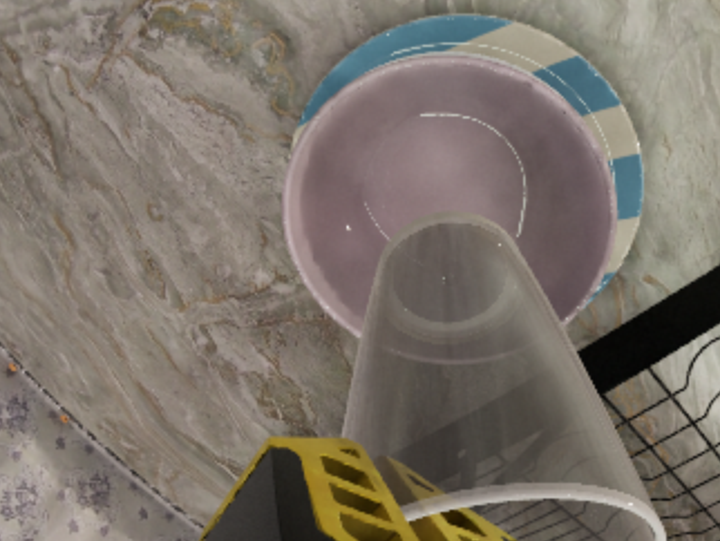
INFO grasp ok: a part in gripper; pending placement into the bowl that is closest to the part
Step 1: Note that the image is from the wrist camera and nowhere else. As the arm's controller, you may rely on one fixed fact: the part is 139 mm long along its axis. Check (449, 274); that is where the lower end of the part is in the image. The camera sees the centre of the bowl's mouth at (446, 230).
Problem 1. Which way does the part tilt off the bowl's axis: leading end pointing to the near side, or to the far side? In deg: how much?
Near side, 3 degrees

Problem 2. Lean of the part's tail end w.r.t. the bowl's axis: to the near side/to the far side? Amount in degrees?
Far side, 3 degrees

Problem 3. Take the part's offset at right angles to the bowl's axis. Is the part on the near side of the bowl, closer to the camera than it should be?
No

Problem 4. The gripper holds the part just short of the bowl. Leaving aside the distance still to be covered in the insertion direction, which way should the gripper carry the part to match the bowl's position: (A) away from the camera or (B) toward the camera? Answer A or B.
B

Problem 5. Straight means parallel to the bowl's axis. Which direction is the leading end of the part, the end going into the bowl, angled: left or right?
left

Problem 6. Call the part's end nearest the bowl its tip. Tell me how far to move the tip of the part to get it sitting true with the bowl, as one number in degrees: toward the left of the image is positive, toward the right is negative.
-9°

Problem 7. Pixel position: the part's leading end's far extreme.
(439, 331)

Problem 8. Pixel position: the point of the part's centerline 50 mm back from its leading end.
(461, 353)

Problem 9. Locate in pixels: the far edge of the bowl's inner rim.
(426, 359)

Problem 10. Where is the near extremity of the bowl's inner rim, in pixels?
(471, 66)

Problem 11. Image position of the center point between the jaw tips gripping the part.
(353, 462)

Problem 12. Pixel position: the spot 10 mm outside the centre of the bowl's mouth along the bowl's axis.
(444, 239)

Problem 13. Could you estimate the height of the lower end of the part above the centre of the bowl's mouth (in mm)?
22.2 mm

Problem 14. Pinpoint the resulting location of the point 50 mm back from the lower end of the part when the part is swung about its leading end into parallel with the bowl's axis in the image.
(439, 345)

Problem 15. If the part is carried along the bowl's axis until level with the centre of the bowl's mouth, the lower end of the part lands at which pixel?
(453, 251)

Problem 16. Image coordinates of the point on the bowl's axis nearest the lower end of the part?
(442, 252)
